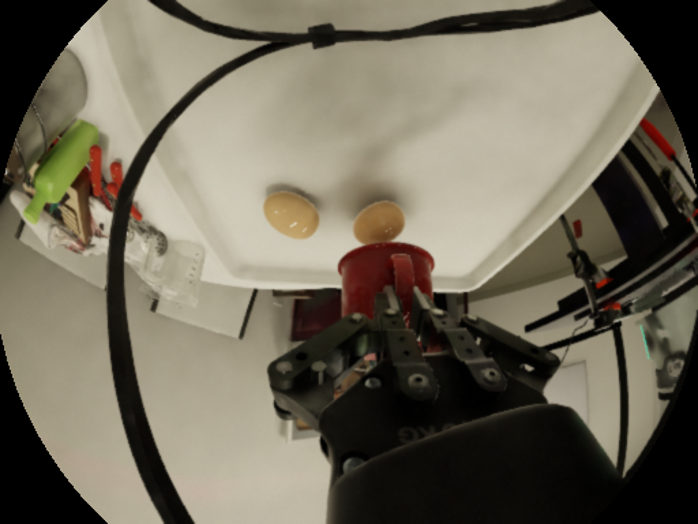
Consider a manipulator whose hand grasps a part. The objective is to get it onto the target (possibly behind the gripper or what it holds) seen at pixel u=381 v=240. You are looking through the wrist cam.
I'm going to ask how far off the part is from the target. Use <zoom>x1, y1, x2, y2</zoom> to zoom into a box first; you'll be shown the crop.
<zoom>320, 180, 470, 330</zoom>
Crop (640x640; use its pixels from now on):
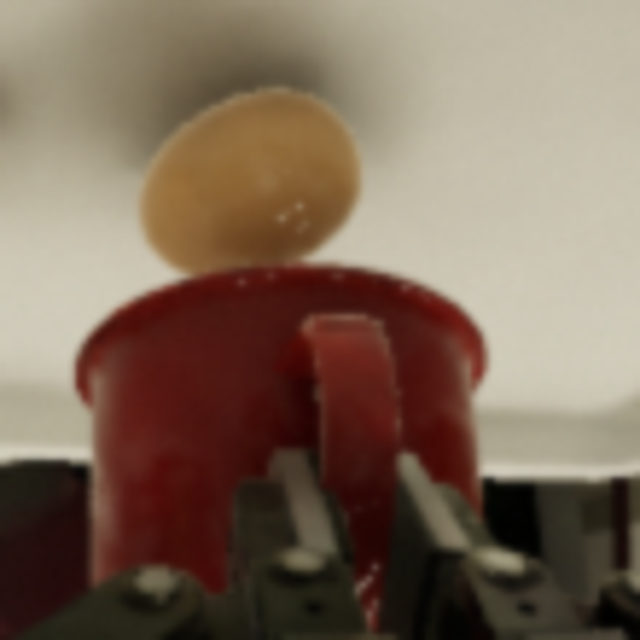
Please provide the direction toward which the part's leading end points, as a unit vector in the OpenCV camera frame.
[0.02, -0.88, 0.48]
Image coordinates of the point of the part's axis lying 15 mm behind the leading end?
(282, 429)
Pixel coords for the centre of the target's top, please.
(260, 257)
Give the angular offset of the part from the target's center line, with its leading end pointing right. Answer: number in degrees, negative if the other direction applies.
0
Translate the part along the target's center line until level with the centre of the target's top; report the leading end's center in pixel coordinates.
(273, 253)
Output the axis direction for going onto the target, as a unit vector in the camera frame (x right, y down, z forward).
[0.02, -0.88, 0.47]
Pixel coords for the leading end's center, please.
(279, 368)
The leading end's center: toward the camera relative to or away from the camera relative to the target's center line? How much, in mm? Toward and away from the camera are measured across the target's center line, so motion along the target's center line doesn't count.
Hard to tell from this view: probably between 10.0 mm toward and 2.0 mm away. A closer look or another angle would help.
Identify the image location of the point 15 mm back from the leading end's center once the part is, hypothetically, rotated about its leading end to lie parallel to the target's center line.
(282, 430)
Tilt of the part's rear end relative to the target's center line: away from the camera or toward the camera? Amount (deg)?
toward, 1 degree
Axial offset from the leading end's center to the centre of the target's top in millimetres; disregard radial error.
30.9 mm
